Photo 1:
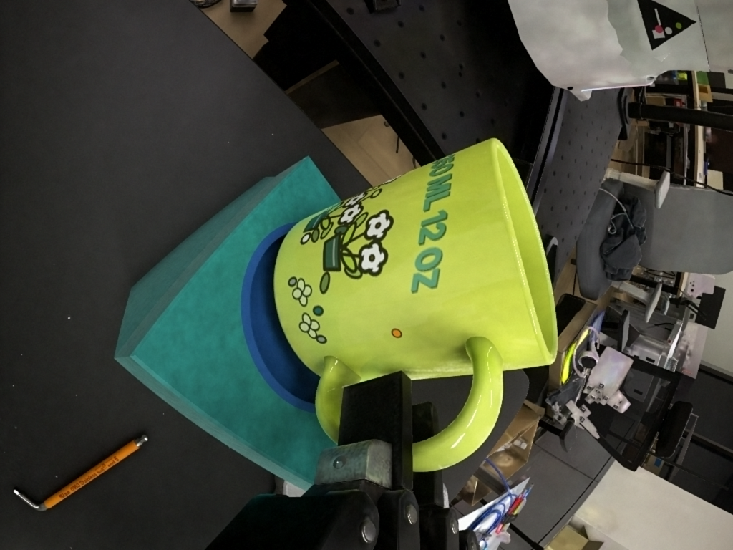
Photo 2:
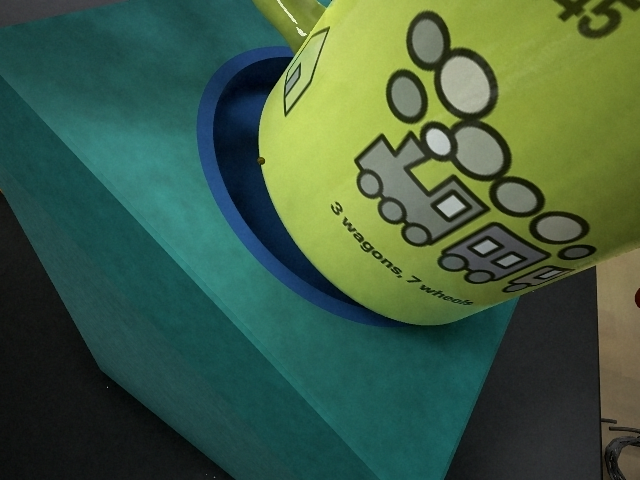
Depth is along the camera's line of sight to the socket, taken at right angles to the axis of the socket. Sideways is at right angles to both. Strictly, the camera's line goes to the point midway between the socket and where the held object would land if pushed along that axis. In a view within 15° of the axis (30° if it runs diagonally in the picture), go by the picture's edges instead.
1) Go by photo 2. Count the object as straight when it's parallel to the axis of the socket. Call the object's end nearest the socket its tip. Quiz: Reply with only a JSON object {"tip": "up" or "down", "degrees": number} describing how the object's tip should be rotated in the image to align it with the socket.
{"tip": "down", "degrees": 2}

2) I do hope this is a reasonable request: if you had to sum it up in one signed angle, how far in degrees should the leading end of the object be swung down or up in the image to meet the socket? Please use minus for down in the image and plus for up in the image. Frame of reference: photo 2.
-2°

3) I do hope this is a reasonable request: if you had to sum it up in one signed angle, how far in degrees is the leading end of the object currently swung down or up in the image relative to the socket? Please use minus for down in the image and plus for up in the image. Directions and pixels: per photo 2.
+2°

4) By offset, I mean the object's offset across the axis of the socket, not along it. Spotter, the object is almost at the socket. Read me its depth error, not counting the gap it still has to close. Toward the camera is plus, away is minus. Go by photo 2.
-0.8 mm

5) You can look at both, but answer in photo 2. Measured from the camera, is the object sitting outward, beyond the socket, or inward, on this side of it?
Outward

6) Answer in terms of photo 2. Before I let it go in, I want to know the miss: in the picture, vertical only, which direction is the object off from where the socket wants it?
Down

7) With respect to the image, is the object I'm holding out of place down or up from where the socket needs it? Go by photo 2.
down
